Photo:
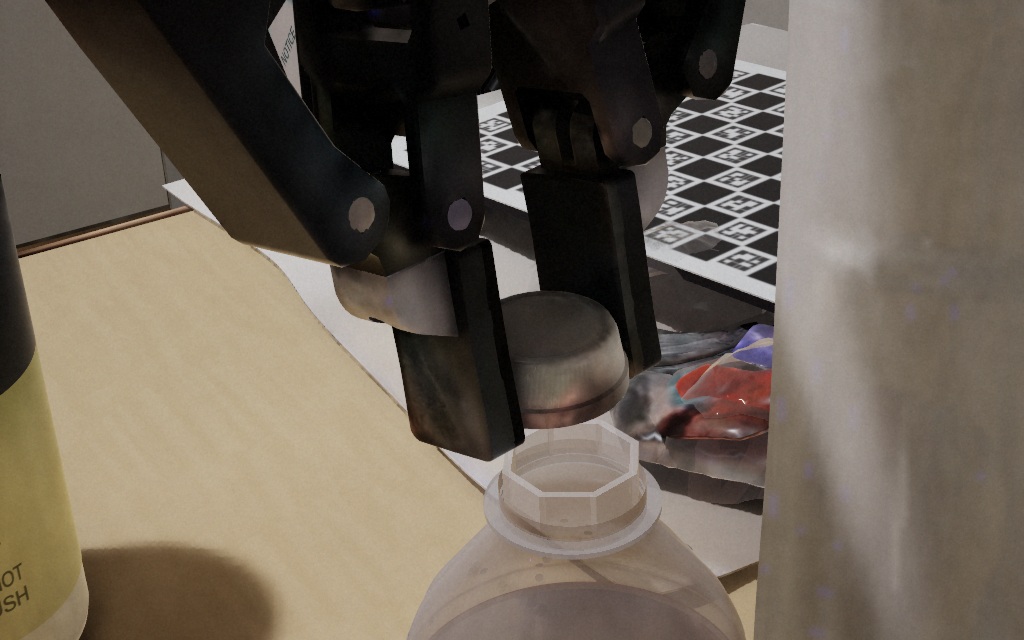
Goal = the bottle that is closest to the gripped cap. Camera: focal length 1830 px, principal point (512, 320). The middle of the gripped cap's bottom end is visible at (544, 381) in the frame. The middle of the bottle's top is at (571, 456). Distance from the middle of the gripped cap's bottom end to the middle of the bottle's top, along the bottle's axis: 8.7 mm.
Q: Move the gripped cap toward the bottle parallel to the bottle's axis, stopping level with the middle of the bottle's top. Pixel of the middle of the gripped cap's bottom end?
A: (546, 423)
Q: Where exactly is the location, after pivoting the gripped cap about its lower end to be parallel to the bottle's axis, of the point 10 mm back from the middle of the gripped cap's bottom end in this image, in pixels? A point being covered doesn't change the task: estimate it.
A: (542, 332)
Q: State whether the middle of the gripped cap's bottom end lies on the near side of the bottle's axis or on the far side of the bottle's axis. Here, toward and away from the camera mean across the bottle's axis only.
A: far side
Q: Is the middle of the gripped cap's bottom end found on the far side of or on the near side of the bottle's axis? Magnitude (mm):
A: 10.3 mm to the far side
